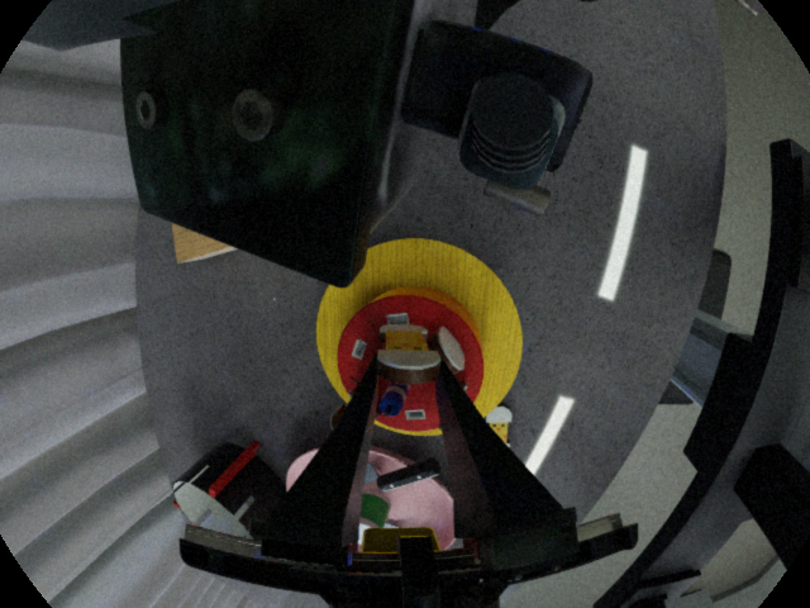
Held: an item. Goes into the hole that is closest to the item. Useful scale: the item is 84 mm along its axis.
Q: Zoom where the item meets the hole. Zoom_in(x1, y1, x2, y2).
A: zoom_in(360, 270, 490, 400)
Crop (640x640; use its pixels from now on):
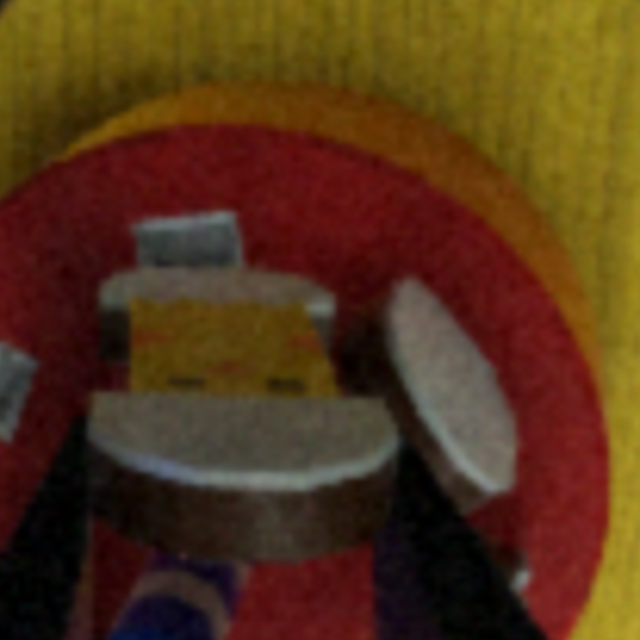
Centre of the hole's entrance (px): [188, 245]
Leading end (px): [204, 269]
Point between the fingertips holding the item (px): [235, 441]
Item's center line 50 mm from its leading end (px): [226, 386]
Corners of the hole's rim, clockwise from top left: [141, 229], [227, 219], [235, 261], [149, 271]
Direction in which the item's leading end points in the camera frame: [-0.06, -0.17, 0.98]
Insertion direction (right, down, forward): [0.20, -0.22, 0.95]
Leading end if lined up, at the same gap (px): [178, 256]
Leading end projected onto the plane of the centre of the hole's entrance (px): [213, 258]
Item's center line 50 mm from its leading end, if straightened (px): [96, 410]
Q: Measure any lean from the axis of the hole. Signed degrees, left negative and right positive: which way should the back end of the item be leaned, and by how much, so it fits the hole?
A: -15°
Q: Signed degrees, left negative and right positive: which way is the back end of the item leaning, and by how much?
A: +15°
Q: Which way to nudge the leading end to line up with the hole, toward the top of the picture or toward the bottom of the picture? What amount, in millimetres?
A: Up, 1.6 mm
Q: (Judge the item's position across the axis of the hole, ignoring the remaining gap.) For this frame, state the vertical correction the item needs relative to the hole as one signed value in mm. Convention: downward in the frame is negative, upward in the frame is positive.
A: +1.6 mm
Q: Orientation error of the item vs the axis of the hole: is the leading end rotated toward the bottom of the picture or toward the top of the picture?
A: Down
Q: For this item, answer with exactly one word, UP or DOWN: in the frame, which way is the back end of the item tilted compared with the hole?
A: UP
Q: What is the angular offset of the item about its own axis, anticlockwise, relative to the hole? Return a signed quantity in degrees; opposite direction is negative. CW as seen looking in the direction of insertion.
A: -12
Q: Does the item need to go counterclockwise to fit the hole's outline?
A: Yes
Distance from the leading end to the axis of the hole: 3.7 mm
